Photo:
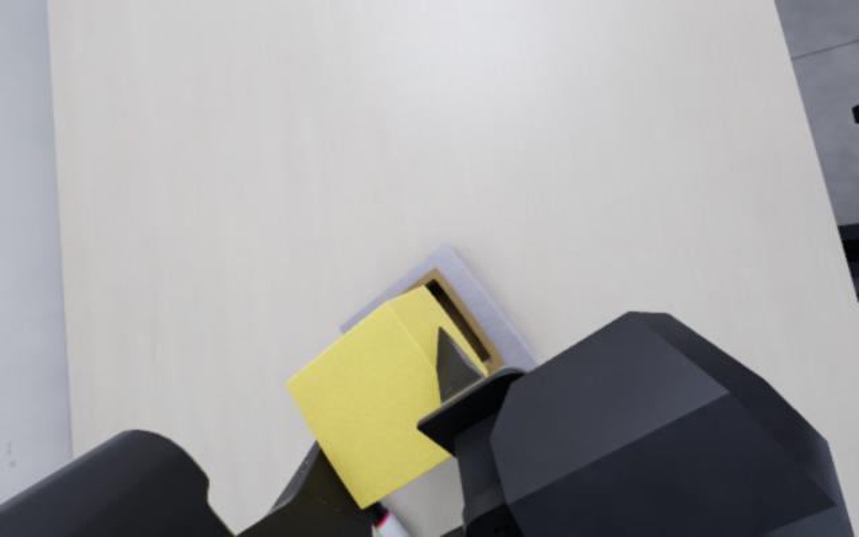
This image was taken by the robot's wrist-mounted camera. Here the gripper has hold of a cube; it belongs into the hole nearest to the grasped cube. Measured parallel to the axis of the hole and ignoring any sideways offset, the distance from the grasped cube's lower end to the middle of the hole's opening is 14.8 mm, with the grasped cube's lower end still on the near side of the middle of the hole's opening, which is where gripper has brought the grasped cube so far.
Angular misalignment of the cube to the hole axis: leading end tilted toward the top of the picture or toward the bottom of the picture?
up

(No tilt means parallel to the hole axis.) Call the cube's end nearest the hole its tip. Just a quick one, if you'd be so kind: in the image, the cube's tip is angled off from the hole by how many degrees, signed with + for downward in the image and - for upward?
-6°

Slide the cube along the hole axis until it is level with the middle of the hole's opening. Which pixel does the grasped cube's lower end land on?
(422, 350)

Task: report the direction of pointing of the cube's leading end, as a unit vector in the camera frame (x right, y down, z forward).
[0.22, -0.06, 0.97]

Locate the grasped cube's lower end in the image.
(415, 356)

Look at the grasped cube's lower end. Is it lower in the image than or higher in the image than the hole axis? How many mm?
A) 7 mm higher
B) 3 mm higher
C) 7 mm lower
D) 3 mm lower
D

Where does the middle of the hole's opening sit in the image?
(424, 346)

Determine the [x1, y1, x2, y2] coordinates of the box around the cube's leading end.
[347, 283, 490, 426]

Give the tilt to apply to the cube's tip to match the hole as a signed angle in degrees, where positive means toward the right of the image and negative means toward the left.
+2°

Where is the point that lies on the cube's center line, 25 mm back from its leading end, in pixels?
(402, 374)
